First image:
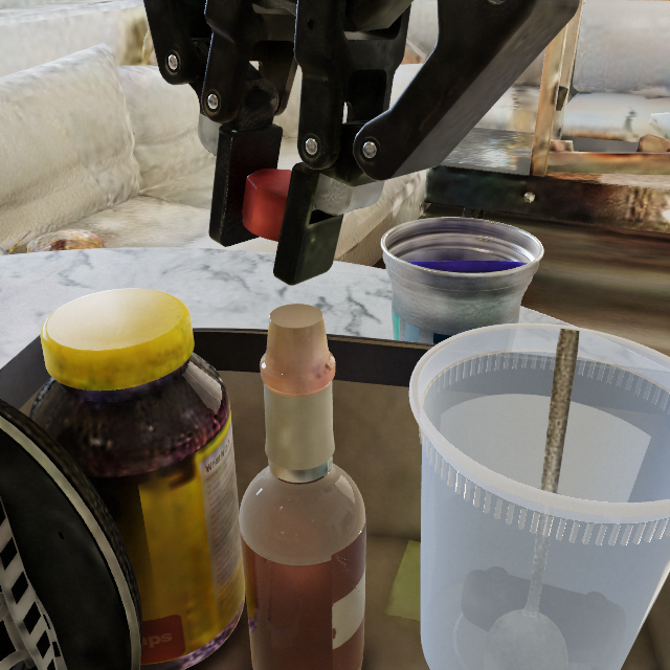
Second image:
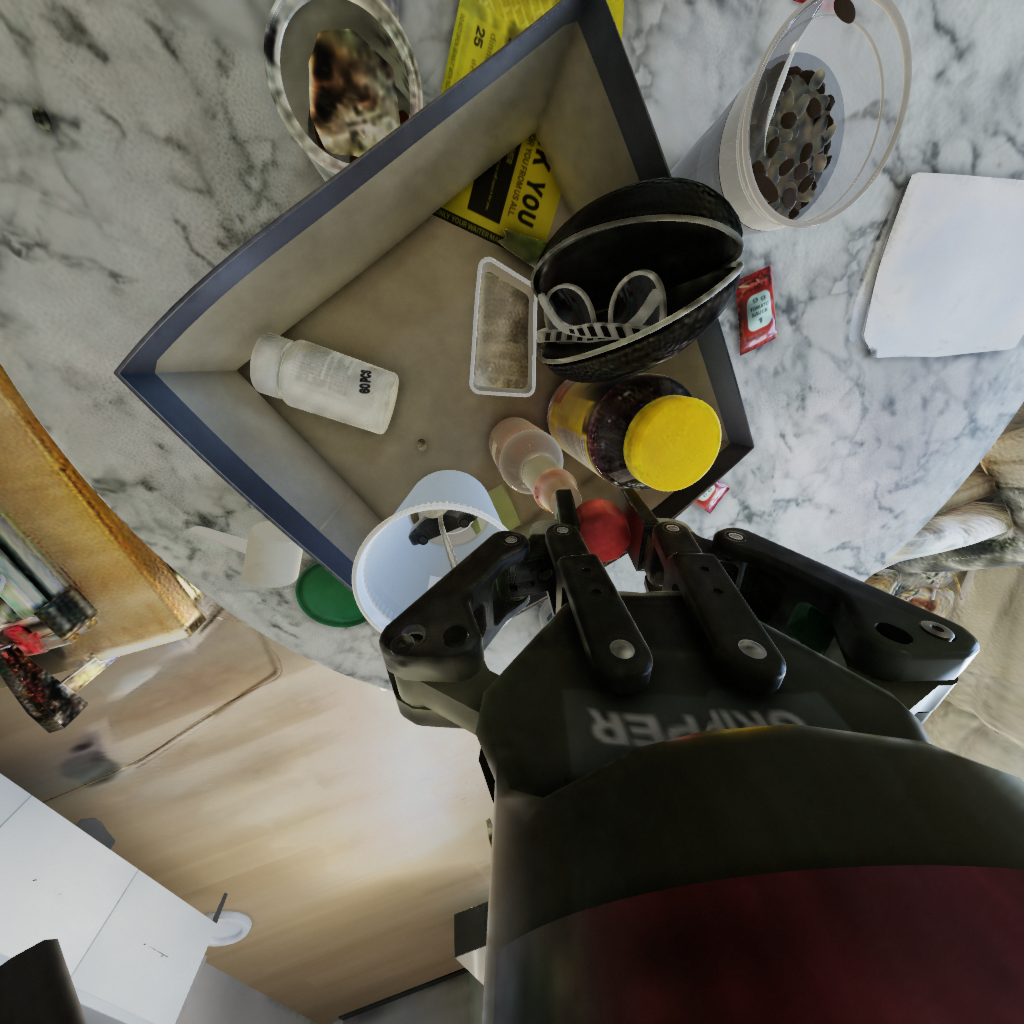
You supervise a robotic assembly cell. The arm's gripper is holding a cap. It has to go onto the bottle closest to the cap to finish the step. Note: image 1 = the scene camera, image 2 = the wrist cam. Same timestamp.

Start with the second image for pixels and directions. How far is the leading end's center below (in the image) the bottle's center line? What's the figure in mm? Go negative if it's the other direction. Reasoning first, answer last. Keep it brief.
Leading end at (595, 523), bottle at (565, 502)
Gap along the axis ≈ 30.5 mm
Pushed straight on, it lands at (574, 500)
Its miss has a component of 0.9 px up in the image
Scale that way ≈ 1.75 px/mm
Offset = 0.9 / 1.75 = 0.5 mm
Final answer: -0.5
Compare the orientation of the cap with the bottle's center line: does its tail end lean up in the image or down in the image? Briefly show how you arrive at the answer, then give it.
Leading end at (595, 523)
10 mm back along its center line: (600, 534)
If it were straight, that would be at (604, 532)
The difference has a component of 1.7 px down in the image
At about 2.1 px/mm, that's 1.7 / 2.1 = 0.8 mm
Its tail end leans asin(0.8 / 10) = 5° that way, so its leading end points up in the image
Final answer: Down
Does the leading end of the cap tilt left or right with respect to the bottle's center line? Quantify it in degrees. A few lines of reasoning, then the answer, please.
Leading end at (595, 523)
10 mm back along its center line: (600, 534)
If it were straight, that would be at (604, 532)
The difference has a component of 3.9 px left
At about 2.2 px/mm, that's 3.9 / 2.2 = 1.8 mm
Its tail end leans asin(1.8 / 10) = 10° that way, so its leading end points right
Final answer: Right, 10 degrees
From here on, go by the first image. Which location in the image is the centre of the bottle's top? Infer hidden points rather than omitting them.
(296, 315)
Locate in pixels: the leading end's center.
(280, 225)
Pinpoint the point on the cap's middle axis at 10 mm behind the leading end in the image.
(285, 196)
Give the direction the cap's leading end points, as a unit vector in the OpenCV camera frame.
[-0.19, 0.83, 0.52]
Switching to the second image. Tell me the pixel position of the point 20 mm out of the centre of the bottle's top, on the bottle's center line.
(577, 516)
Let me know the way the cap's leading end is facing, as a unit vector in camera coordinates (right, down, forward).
[0.03, -0.45, 0.89]
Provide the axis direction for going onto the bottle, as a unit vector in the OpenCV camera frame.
[-0.15, -0.37, 0.92]
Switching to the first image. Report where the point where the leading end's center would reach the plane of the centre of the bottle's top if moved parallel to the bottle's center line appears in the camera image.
(284, 311)
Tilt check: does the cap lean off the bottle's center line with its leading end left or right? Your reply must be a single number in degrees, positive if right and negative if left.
-11
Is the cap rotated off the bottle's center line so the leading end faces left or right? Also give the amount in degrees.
Left, 11 degrees
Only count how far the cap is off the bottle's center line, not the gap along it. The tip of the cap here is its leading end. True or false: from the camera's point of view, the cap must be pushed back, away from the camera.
False
